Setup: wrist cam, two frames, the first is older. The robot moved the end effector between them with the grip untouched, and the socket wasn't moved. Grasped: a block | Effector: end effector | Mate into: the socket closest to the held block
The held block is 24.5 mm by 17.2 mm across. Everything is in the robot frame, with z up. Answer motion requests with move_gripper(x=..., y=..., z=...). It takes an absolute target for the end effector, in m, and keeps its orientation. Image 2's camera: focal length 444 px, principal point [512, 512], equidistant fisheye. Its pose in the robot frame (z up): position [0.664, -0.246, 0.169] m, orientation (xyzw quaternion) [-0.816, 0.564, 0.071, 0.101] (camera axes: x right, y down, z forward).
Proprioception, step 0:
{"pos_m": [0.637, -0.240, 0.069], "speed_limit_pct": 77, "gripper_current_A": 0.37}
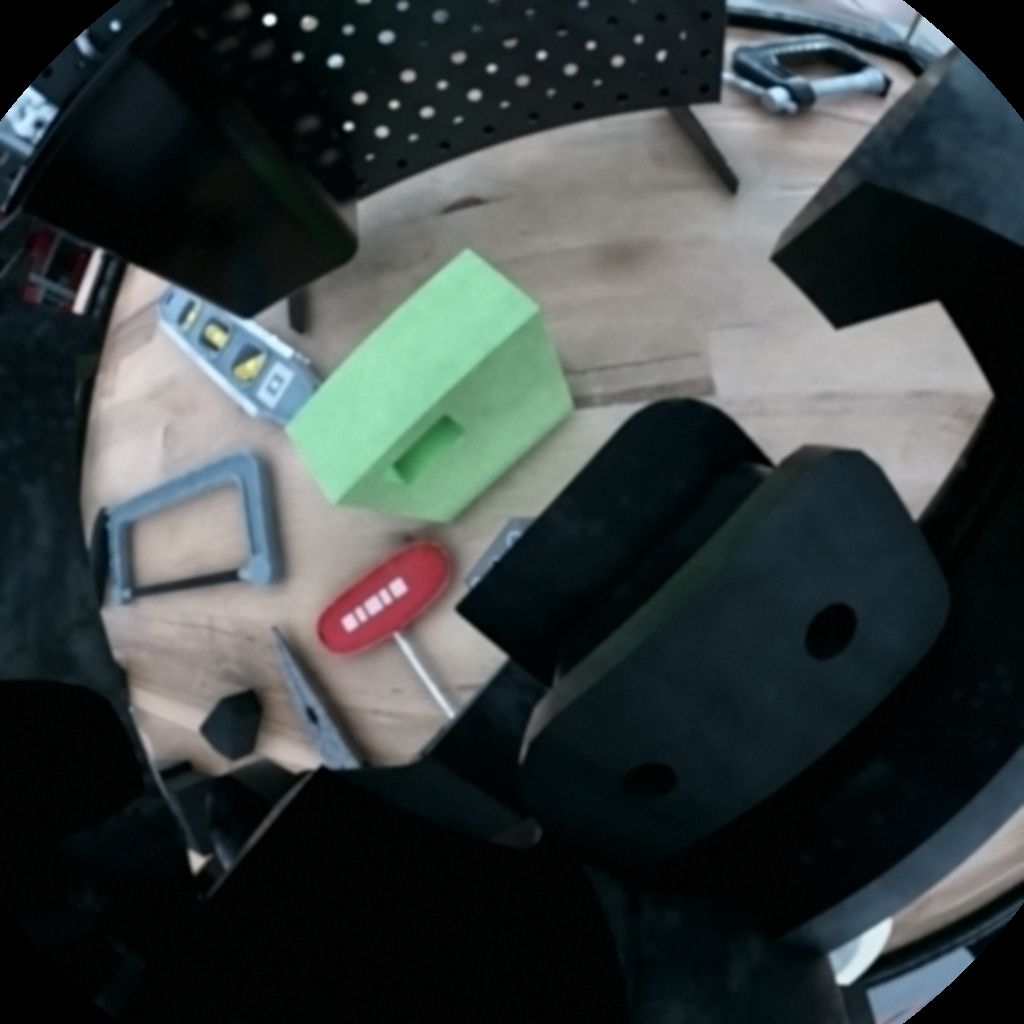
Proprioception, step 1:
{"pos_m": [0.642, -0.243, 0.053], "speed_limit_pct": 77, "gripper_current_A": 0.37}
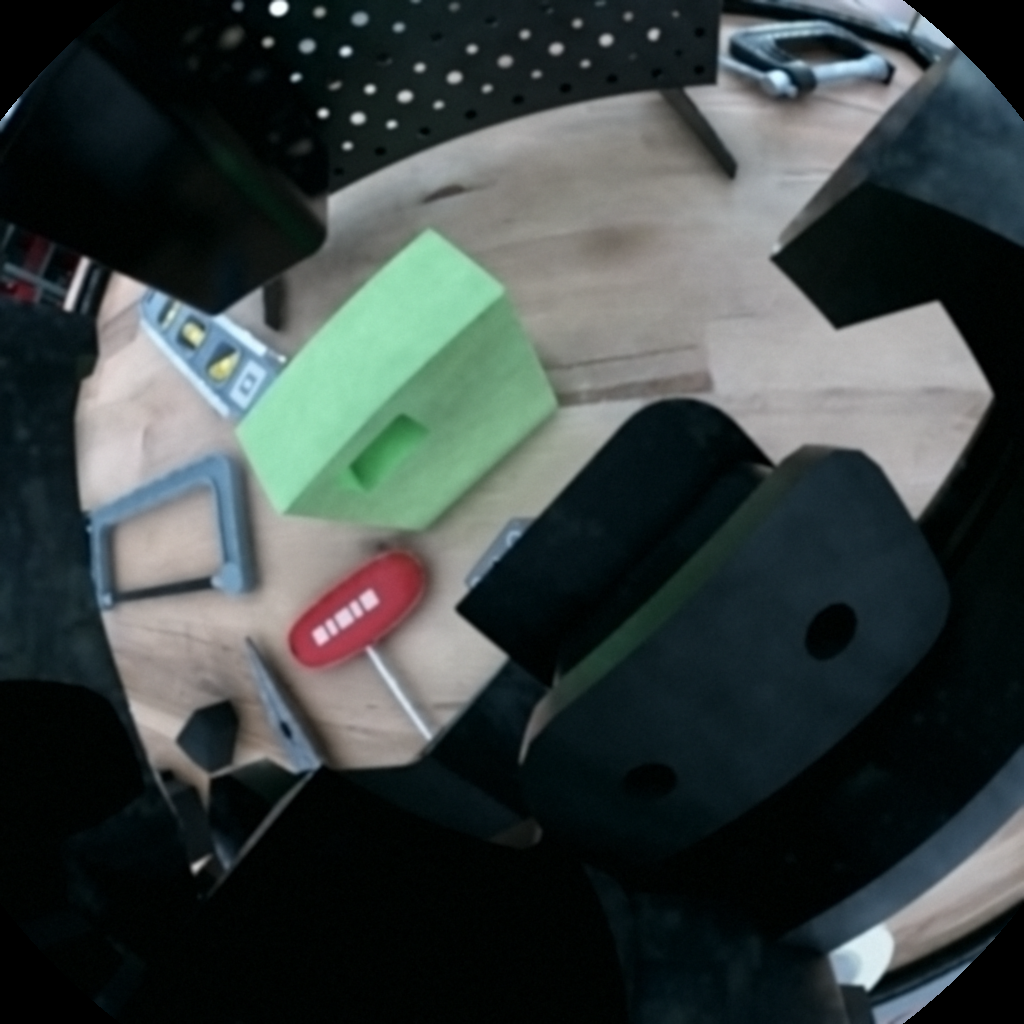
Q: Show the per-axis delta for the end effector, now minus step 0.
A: [0.005, -0.003, -0.016]
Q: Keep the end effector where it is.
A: move_gripper(x=0.642, y=-0.243, z=0.053)
